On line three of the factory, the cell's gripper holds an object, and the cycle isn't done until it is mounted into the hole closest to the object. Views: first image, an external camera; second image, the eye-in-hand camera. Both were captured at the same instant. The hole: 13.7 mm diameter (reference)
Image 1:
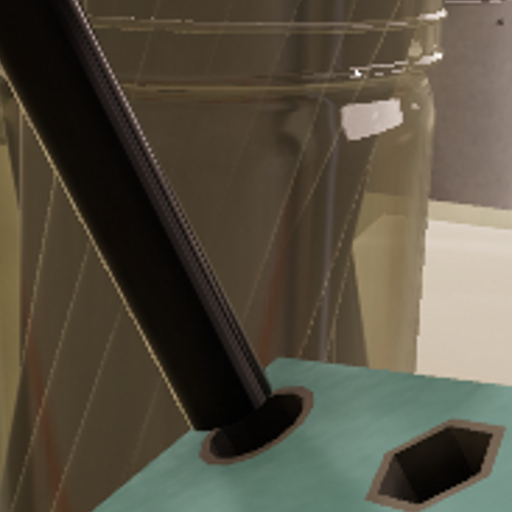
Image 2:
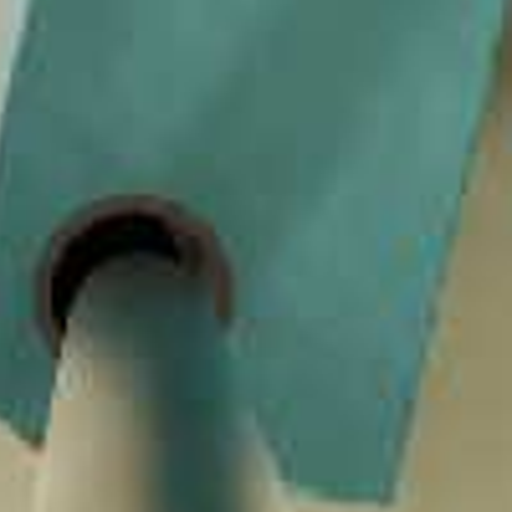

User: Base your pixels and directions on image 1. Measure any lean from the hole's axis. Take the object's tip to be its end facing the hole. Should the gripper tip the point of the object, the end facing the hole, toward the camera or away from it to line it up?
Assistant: Away from it
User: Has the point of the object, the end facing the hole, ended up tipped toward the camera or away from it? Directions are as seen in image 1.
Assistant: Toward the camera
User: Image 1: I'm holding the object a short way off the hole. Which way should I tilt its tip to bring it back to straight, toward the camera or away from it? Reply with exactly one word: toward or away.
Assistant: away
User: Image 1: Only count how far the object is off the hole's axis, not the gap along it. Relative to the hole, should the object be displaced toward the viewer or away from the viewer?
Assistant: Toward the viewer
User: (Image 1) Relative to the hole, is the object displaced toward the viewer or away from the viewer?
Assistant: Away from the viewer
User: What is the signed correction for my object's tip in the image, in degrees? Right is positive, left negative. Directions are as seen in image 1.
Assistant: 3°
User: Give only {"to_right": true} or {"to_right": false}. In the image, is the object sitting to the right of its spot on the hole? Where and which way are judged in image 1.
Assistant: {"to_right": false}
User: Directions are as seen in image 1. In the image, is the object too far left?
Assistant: Yes
